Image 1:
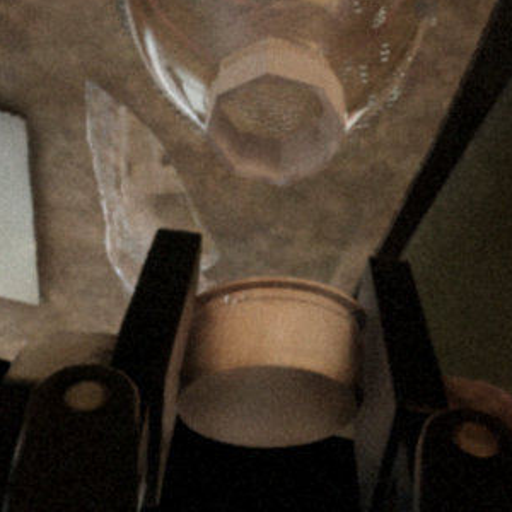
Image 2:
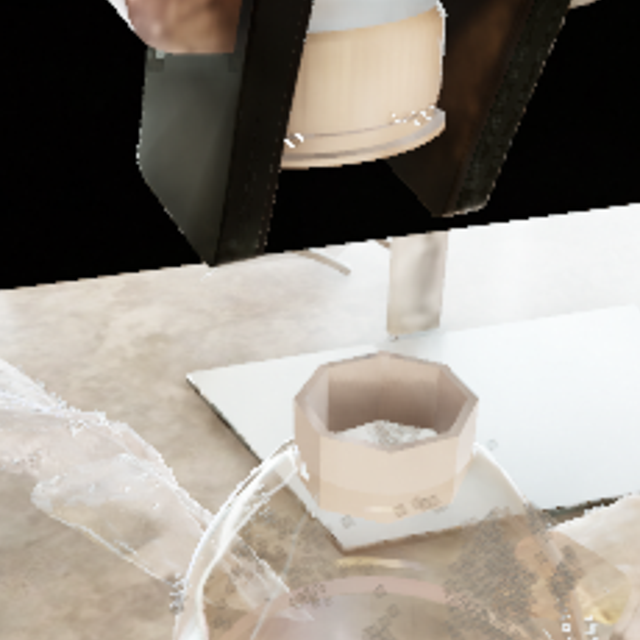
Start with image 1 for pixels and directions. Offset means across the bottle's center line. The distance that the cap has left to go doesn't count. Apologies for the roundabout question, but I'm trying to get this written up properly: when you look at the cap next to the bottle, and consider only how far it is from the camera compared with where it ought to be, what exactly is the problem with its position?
It's too far from the camera
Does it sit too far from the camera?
Yes.
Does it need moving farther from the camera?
No.
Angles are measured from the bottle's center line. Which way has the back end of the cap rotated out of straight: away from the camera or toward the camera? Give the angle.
Away from the camera, 5°
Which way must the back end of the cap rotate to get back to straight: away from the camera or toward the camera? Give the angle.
Toward the camera, 5°
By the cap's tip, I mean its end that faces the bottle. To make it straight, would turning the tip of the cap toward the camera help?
No
